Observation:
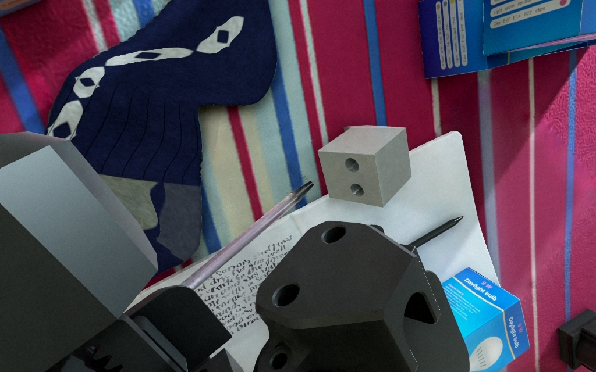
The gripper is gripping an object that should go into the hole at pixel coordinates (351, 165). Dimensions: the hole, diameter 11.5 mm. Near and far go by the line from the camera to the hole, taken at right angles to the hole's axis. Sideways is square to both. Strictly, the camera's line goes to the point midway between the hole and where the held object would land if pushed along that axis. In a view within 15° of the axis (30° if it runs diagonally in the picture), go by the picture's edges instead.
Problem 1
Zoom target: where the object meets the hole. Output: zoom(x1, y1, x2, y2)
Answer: zoom(260, 110, 390, 240)
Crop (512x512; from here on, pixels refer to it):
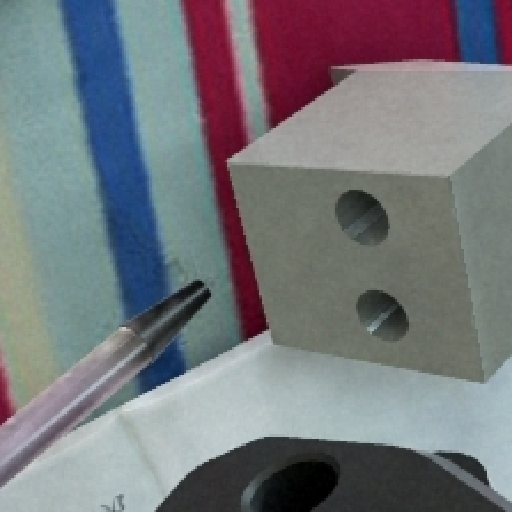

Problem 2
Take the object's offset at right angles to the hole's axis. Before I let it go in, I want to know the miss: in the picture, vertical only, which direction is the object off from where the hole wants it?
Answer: Up

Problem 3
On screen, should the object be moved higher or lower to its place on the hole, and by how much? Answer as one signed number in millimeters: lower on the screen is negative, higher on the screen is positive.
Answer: -7.6 mm

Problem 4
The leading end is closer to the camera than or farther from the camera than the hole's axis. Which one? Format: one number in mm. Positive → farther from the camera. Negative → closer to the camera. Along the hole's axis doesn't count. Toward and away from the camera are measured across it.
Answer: +2.3

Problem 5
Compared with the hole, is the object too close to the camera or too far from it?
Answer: Too far

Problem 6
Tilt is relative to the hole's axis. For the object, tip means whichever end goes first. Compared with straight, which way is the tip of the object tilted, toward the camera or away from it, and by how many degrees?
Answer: Toward the camera, 11°

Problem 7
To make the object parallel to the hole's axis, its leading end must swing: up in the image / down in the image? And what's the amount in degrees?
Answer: down, 2°

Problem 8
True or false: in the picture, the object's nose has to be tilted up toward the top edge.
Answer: False

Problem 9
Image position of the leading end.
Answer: (206, 285)

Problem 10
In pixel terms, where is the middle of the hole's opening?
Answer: (361, 218)

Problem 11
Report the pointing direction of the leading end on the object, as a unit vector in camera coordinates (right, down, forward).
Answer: [0.70, -0.57, 0.42]

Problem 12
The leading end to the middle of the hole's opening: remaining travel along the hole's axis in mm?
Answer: 36.7 mm

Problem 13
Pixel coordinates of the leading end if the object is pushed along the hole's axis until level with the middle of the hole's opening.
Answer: (328, 191)

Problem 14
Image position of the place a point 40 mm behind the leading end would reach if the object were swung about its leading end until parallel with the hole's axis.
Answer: (41, 413)
